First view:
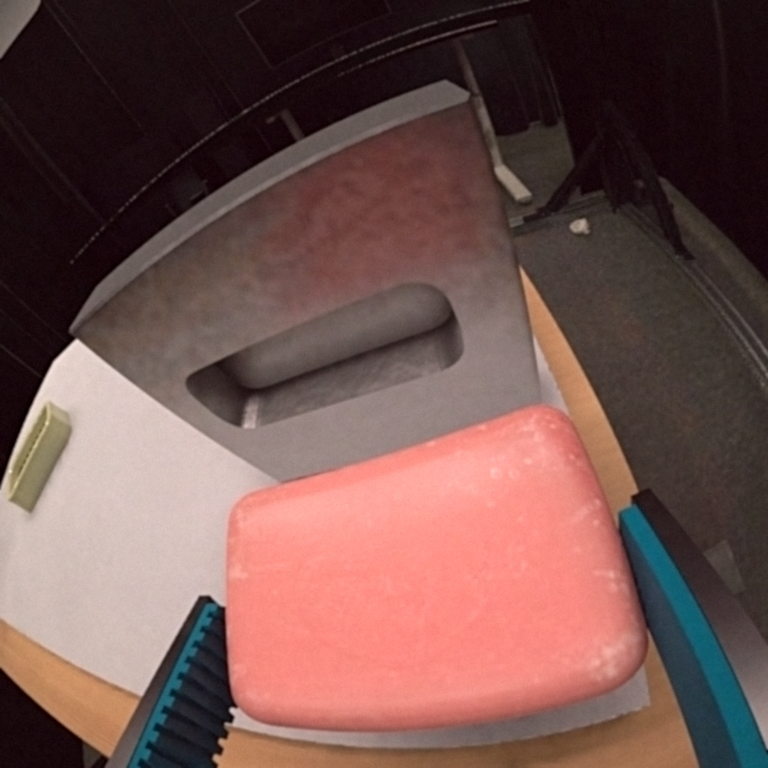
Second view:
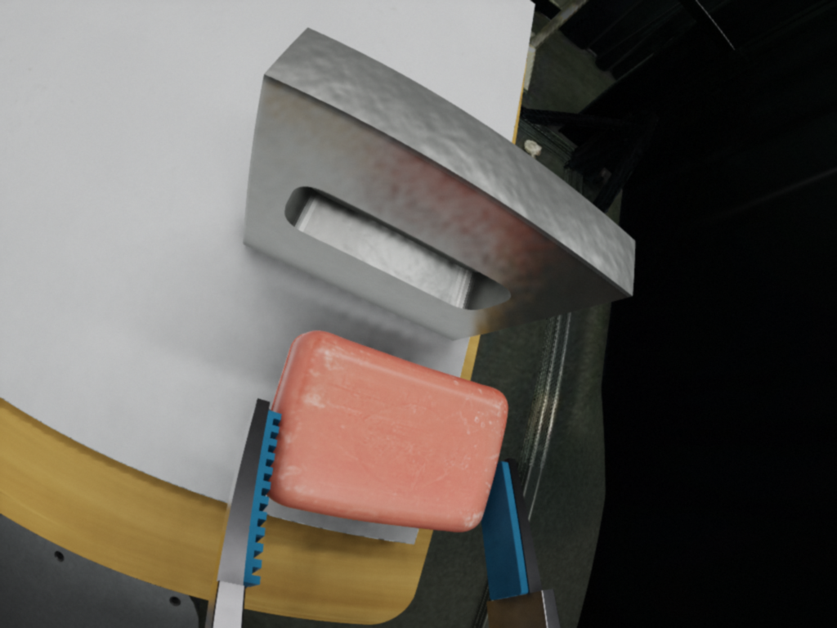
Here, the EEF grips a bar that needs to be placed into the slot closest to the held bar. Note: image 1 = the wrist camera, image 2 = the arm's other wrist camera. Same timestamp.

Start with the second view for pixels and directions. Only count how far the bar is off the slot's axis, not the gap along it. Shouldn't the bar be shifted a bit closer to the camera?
Yes

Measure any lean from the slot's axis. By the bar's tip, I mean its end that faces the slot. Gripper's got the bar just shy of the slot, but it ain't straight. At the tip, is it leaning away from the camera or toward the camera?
Toward

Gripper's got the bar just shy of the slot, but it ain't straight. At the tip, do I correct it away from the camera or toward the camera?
Away

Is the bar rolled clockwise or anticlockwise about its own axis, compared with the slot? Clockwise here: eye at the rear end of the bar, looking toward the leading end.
Clockwise
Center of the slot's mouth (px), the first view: (312, 371)
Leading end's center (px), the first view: (390, 469)
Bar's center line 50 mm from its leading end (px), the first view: (427, 701)
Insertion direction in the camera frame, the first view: [-0.06, -0.79, 0.61]
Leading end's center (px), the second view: (408, 362)
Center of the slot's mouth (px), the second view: (397, 256)
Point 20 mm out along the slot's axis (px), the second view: (378, 309)
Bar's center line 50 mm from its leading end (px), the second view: (372, 504)
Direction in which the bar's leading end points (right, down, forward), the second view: [0.24, -0.93, 0.29]
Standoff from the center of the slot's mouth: 30.7 mm
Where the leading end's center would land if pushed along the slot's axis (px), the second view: (434, 283)
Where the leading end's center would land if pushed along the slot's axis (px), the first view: (383, 364)

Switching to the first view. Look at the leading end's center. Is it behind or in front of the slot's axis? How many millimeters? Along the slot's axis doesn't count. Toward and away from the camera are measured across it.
In front, 2.8 mm

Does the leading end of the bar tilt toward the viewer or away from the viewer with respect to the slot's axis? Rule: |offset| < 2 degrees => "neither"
neither

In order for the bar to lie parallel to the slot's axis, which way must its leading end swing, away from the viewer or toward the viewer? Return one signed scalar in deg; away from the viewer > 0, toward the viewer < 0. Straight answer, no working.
-1
